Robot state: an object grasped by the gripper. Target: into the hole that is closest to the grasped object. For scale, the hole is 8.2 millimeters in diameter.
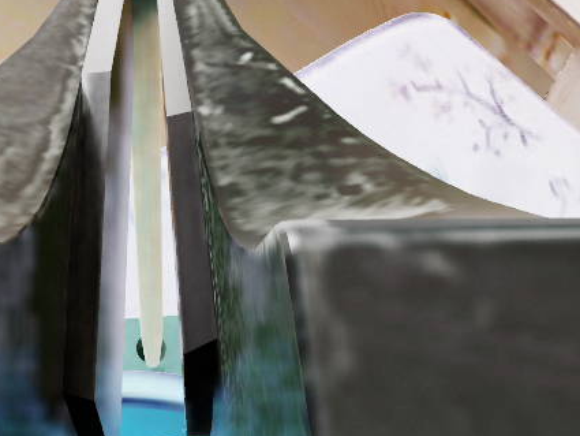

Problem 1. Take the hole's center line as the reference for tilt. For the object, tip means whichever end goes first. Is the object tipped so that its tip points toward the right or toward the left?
Its tip points toward the right.
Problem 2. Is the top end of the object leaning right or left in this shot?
Left.
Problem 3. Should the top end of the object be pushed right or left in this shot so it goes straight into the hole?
Right.
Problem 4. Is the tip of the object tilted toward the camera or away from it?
away
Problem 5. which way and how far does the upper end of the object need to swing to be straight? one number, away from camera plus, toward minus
+5°
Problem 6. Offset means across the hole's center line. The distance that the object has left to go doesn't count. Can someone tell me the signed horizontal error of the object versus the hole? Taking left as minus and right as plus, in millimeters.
+1.1 mm
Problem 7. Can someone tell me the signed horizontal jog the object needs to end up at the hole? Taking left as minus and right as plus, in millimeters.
-1.1 mm
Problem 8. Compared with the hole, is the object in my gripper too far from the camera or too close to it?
It's too close to the camera.
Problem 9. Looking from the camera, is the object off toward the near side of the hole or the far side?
Near side
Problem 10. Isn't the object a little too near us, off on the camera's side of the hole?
Yes
